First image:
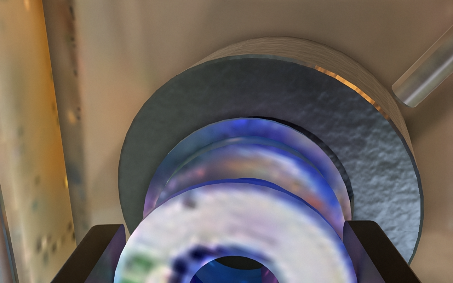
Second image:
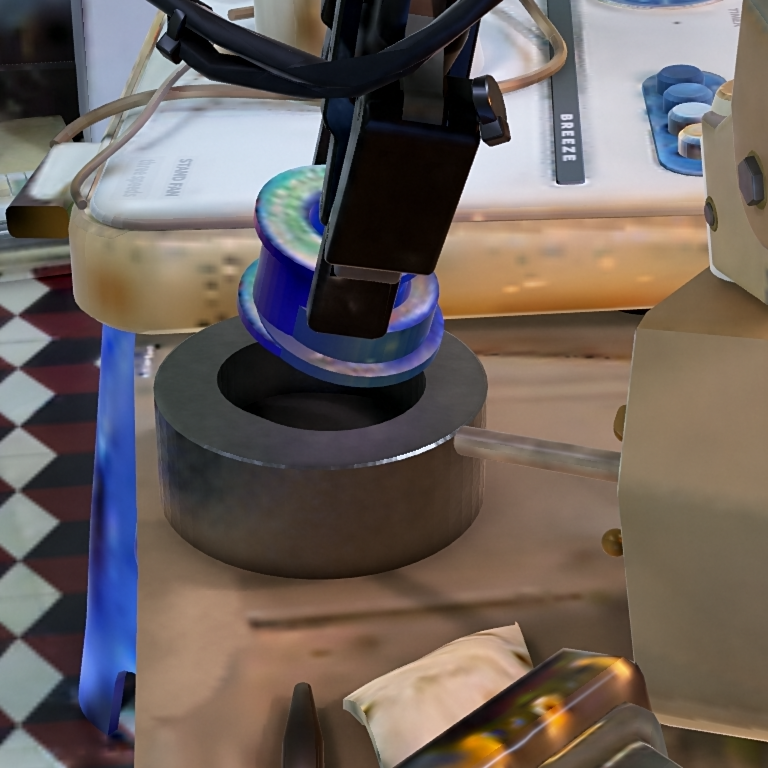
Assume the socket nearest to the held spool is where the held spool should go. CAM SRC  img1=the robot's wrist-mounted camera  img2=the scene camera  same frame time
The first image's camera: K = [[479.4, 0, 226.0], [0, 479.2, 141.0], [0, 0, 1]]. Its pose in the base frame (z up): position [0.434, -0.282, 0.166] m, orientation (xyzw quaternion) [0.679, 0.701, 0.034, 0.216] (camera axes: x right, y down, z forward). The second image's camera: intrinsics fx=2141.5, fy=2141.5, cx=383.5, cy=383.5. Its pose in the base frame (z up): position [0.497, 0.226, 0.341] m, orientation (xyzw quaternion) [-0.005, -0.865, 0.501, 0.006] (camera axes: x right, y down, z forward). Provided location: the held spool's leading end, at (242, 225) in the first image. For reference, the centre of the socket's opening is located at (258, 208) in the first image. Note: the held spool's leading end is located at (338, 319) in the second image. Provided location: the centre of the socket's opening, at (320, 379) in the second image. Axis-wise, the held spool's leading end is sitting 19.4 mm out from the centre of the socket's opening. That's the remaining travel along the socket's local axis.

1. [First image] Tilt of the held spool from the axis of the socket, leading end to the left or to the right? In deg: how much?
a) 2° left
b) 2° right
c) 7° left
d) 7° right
c
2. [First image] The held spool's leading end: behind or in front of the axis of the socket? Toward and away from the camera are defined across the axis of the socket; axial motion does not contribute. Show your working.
The first image: leading end at (242, 225), socket at (258, 208)
The second image: leading end at (338, 319), socket at (320, 379)
Let g be the gap along the axis, d the offset away from the first image's camera, and s the offset to the right in the first image
s ≈ -2.1 mm
In the first image it looks 5.8 mm out along the axis: 0.51 g + 0.86 d + 0.01 s = 5.8
In the second image it looks 17.0 mm out along the axis: 0.87 g + 0.18 d - 0.46 s = 17.0
Solving: g = 19.4 mm, d = -4.7 mm
Answer: In front
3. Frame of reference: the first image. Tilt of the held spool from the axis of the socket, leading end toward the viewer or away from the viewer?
Away
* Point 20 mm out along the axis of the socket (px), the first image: (243, 243)
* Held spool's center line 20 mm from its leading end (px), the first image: (242, 253)
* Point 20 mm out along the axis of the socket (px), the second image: (320, 318)
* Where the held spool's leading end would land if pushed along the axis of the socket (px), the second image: (338, 378)
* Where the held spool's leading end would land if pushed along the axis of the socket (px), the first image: (257, 193)
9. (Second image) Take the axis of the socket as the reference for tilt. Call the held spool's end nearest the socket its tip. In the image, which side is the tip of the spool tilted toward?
Left
